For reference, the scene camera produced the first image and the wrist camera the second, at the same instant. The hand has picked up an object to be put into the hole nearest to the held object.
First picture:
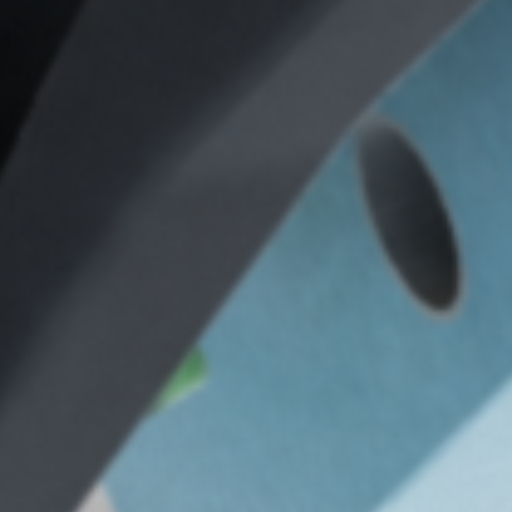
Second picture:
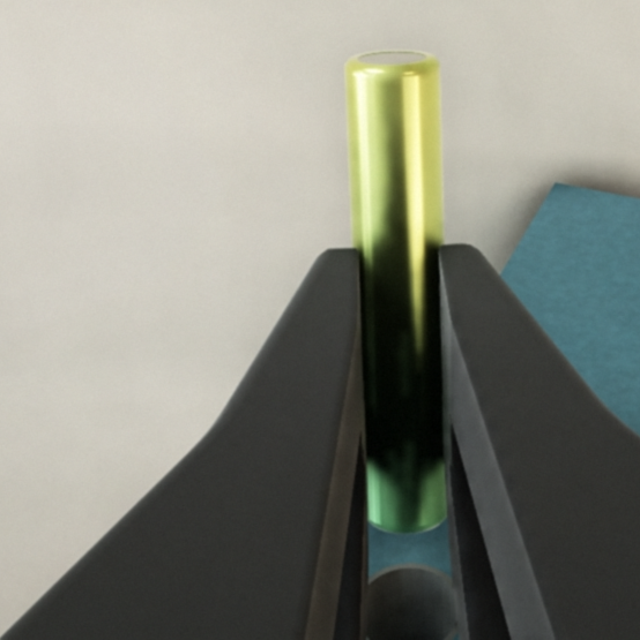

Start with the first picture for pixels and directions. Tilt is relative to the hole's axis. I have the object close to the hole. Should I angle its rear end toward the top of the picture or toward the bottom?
Top

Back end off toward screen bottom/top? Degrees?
Toward screen bottom, 9°

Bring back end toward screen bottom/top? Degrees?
Toward screen top, 9°

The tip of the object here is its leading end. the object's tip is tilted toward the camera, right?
yes

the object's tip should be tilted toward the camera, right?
no

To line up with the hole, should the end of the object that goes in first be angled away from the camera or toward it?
away
